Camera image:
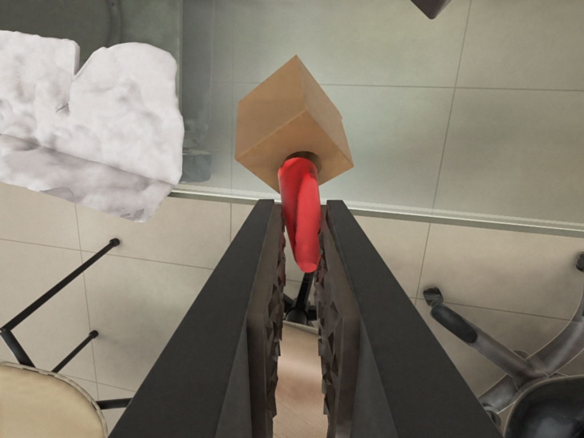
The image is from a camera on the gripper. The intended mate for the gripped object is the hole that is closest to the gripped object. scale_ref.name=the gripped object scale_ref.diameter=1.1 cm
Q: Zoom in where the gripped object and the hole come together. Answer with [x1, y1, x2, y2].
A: [160, 80, 430, 350]
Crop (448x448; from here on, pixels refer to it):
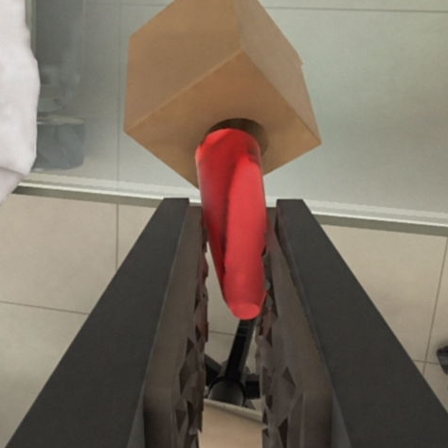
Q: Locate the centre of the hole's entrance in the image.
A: (235, 144)
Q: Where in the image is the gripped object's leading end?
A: (227, 156)
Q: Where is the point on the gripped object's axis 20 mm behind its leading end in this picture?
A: (237, 241)
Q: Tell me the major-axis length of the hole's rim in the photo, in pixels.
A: 68
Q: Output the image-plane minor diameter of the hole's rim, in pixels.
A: 49
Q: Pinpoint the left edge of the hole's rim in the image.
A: (201, 148)
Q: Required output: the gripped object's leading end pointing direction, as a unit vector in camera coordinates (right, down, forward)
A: [-0.06, -0.72, 0.70]
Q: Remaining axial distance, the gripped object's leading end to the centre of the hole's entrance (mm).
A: 6 mm
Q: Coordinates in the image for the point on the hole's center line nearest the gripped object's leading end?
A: (238, 167)
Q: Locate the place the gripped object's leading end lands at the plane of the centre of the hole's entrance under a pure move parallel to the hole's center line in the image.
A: (225, 132)
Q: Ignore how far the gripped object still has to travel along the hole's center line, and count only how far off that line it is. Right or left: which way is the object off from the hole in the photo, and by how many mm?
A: Left, 2 mm
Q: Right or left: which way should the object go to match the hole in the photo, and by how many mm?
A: Right, 2 mm
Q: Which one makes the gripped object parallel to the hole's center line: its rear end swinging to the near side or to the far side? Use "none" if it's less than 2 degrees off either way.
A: Far side
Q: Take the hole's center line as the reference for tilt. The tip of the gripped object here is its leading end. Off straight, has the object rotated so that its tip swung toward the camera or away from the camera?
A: Away from the camera
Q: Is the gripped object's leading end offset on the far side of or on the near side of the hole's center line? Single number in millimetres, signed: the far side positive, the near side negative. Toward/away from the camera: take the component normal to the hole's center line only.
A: -3
